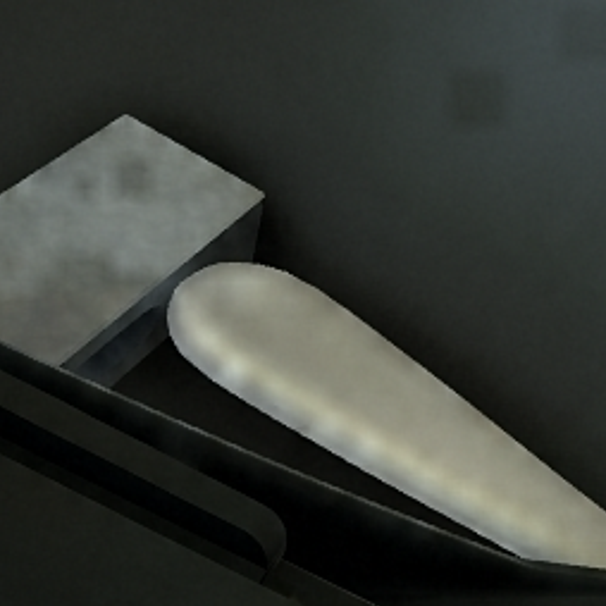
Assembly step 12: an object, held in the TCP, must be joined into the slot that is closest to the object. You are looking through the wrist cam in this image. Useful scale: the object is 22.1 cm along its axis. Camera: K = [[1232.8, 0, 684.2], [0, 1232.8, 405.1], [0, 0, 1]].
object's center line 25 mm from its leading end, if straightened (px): x=358, y=376
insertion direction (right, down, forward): [-0.87, -0.50, -0.02]
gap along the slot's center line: 0.7 mm

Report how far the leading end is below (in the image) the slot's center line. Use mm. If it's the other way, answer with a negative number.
-13.4
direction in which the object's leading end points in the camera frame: [-0.84, -0.55, 0.05]
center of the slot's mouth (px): x=106, y=358

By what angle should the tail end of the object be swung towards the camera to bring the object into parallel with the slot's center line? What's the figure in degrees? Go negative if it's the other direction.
-3

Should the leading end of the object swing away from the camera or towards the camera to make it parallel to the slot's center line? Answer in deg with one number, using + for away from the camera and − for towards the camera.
-3
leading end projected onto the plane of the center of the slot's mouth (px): x=183, y=277

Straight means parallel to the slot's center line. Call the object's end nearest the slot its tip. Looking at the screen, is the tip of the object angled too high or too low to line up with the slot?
Too high

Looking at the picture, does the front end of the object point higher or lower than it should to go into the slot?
higher

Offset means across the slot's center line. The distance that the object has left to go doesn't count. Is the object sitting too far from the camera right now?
Yes
